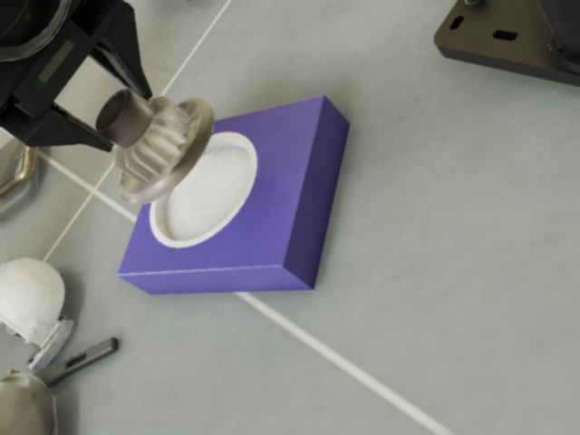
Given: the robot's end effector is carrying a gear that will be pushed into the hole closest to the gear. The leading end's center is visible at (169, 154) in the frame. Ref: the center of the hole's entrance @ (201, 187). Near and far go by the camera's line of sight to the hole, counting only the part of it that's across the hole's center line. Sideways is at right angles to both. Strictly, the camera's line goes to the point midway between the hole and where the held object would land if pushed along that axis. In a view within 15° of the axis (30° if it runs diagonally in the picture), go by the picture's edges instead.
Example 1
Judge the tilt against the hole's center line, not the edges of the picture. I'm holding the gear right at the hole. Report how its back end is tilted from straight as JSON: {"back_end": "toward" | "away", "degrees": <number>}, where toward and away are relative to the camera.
{"back_end": "away", "degrees": 8}
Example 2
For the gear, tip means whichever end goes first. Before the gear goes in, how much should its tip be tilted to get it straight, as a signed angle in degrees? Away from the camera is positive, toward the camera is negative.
+8°
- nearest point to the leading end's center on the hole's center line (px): (159, 156)
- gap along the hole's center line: 40.1 mm
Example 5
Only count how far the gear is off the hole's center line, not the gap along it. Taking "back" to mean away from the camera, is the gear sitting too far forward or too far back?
too far forward
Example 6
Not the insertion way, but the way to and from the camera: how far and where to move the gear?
7.2 mm farther from the camera
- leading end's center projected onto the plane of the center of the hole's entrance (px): (210, 186)
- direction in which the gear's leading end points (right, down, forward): [0.63, 0.52, 0.58]
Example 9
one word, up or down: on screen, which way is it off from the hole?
up
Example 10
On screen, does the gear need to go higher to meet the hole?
No
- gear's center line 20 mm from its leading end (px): (144, 135)
